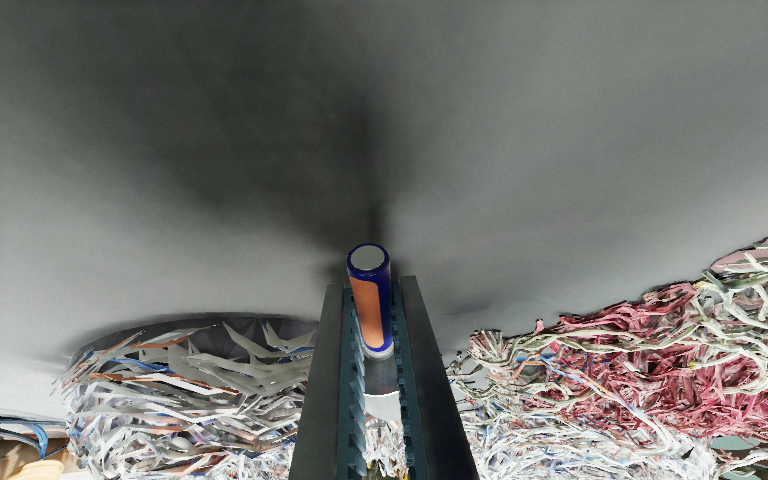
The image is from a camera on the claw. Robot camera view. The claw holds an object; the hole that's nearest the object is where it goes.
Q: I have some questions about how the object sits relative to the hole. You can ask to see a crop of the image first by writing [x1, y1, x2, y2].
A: [310, 270, 440, 400]
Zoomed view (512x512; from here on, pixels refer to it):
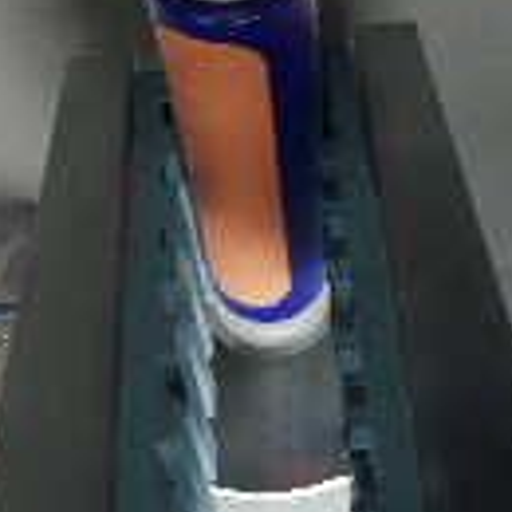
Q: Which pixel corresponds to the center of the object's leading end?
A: (273, 295)
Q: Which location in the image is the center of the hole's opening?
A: (272, 279)
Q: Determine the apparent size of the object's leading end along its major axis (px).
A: 115
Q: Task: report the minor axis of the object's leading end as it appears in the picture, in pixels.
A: 109
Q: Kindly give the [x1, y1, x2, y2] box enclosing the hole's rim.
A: [199, 209, 347, 358]
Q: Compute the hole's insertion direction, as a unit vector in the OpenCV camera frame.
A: [0.13, 0.70, 0.70]
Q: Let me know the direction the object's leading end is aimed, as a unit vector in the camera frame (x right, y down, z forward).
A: [0.05, 0.74, 0.67]
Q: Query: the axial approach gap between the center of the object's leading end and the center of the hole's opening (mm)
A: 0
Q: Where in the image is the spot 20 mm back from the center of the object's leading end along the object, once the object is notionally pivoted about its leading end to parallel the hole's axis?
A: (235, 186)
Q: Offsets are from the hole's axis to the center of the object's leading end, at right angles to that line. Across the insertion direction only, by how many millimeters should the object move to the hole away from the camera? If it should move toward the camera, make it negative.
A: +2 mm
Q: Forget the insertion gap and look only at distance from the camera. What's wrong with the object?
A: Too close to the camera.
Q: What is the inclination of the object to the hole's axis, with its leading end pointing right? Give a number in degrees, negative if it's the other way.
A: -5
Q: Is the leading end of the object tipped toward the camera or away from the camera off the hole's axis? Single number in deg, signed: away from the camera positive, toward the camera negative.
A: -1
